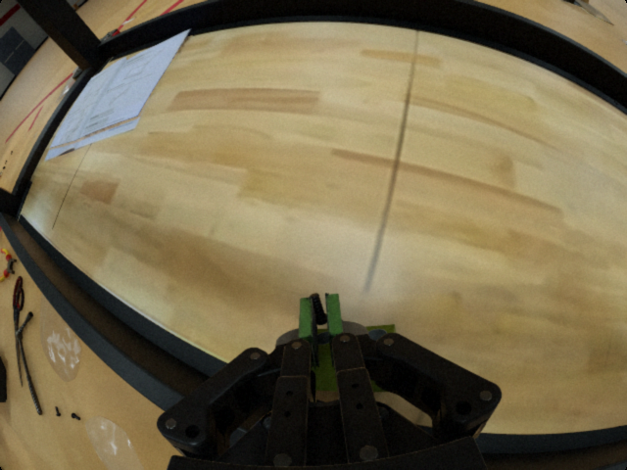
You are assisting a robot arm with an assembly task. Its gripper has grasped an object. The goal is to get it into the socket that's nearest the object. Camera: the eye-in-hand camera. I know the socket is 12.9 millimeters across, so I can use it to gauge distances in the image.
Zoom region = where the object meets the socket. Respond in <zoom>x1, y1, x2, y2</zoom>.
<zoom>270, 270, 370, 370</zoom>
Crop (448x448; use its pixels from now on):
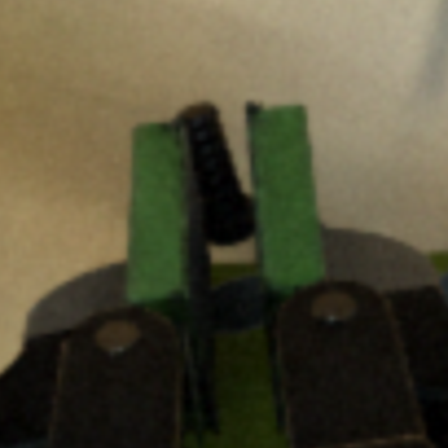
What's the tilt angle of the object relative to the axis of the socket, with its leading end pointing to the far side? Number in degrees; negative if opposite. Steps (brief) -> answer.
If it were straight, the object would be seen about 58° from end-on
It's seen about 63° from end-on
Its back end leans 63 - 58 = 5° to the far side, so its leading end points to the near side
Answer: -5
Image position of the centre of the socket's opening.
(241, 303)
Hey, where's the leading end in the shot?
(235, 235)
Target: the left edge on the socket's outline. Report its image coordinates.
(197, 317)
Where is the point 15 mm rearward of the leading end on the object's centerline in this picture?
(204, 140)
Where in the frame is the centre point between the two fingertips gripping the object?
(225, 178)
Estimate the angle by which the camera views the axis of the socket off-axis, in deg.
55 degrees
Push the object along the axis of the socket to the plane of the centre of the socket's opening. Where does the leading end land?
(254, 297)
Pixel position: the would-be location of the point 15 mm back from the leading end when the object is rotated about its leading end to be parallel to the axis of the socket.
(205, 144)
